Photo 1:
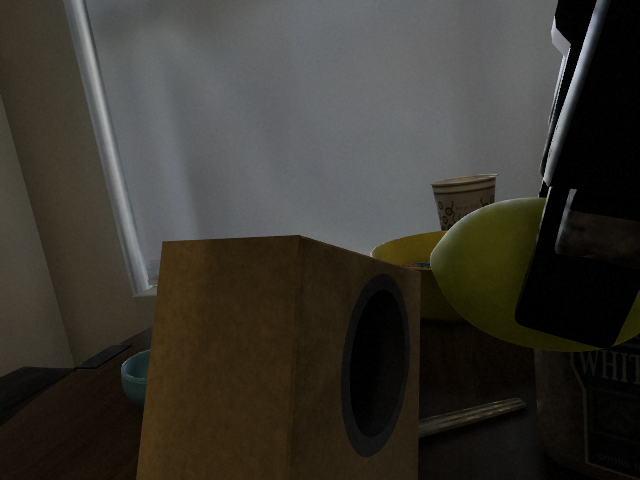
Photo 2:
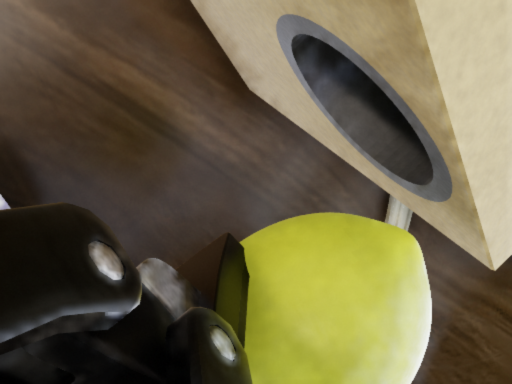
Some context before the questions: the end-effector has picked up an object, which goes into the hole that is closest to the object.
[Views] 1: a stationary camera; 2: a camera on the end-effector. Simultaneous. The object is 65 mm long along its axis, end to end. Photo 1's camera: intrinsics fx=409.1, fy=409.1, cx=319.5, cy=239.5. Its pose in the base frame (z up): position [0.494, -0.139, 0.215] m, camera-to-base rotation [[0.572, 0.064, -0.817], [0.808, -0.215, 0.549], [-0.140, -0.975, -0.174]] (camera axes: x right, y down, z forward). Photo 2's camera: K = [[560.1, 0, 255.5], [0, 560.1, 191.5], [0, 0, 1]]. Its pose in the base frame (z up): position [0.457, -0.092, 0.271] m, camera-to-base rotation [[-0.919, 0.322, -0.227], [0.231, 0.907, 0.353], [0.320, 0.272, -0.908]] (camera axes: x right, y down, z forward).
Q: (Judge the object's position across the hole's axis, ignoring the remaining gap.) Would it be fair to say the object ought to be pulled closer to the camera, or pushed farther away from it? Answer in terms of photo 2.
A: pushed
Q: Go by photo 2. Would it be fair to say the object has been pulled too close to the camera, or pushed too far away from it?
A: pulled
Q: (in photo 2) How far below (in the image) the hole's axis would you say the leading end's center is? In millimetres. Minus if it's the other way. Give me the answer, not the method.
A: 28.8
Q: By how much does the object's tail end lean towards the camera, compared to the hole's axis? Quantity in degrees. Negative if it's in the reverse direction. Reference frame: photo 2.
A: -11
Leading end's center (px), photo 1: [430, 257]
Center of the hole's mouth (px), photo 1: [381, 360]
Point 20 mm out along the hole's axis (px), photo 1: [441, 368]
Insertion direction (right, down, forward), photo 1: [-0.86, 0.03, 0.51]
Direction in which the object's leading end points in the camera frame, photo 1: [-0.90, -0.13, 0.41]
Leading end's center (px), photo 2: [414, 237]
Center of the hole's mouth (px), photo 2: [358, 112]
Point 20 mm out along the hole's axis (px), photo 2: [299, 166]
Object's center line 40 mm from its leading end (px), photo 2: [269, 357]
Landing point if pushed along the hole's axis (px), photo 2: [469, 185]
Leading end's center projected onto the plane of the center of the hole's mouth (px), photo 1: [385, 258]
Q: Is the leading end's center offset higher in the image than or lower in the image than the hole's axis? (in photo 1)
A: Higher
